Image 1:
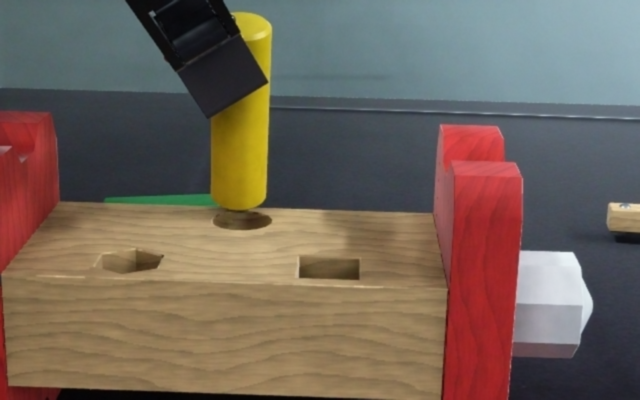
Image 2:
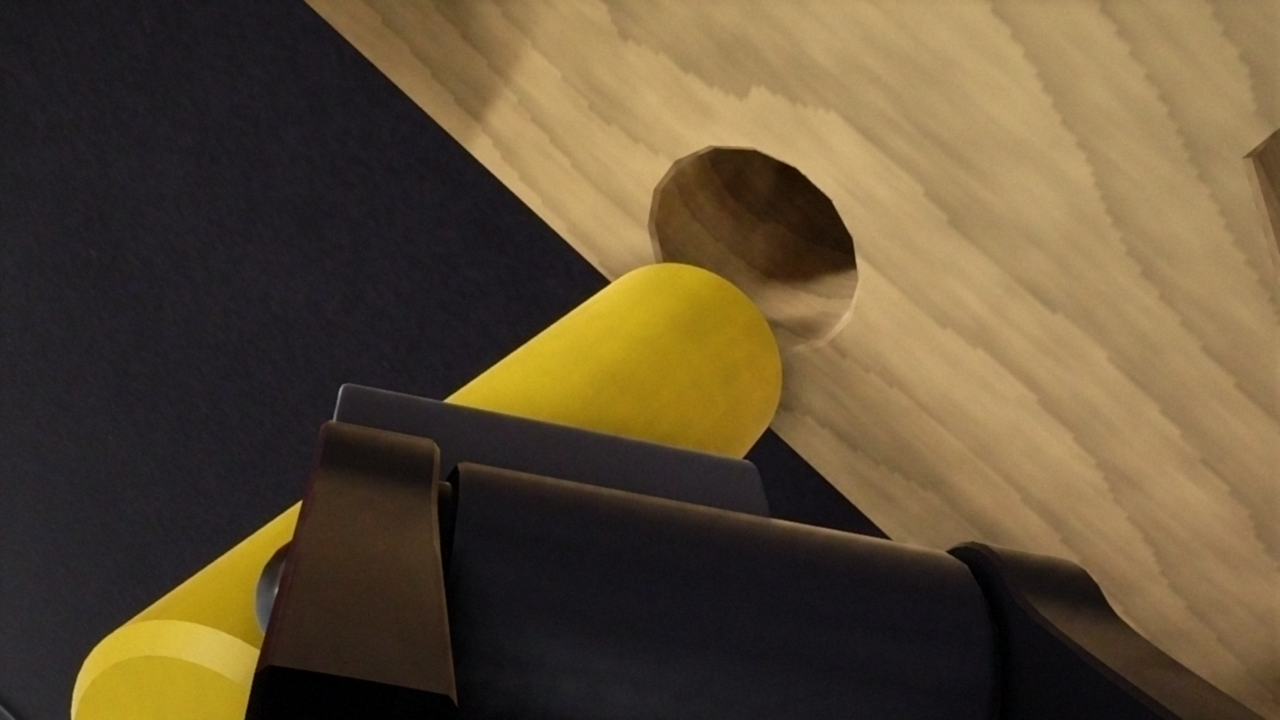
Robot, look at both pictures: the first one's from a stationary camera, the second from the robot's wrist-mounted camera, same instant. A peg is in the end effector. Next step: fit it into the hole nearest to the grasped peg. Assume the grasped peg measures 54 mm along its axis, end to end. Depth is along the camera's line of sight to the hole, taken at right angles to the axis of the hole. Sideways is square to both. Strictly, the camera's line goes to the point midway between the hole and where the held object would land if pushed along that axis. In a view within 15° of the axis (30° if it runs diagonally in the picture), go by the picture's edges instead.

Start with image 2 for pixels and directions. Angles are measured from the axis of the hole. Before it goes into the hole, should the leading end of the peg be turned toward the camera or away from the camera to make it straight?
toward

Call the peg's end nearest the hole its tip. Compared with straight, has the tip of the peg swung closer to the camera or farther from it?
farther

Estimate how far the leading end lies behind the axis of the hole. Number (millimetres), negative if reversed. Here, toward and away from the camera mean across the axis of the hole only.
8.5

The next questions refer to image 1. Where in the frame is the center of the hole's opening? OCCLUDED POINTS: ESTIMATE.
(241, 220)

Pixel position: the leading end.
(238, 196)

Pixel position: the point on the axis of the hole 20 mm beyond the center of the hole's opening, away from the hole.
(241, 151)

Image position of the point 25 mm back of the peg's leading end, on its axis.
(239, 120)

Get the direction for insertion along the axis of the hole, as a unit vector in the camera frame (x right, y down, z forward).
[-0.02, 0.95, 0.30]

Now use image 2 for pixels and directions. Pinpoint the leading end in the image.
(684, 361)

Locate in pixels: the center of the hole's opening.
(751, 253)

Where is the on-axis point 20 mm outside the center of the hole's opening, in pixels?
(605, 407)

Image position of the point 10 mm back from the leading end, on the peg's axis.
(632, 410)

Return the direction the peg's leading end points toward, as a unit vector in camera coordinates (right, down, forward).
[0.38, -0.33, 0.86]

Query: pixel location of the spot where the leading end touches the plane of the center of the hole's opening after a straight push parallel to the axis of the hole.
(711, 332)

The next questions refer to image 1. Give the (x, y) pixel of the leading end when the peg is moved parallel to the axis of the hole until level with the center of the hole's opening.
(238, 210)
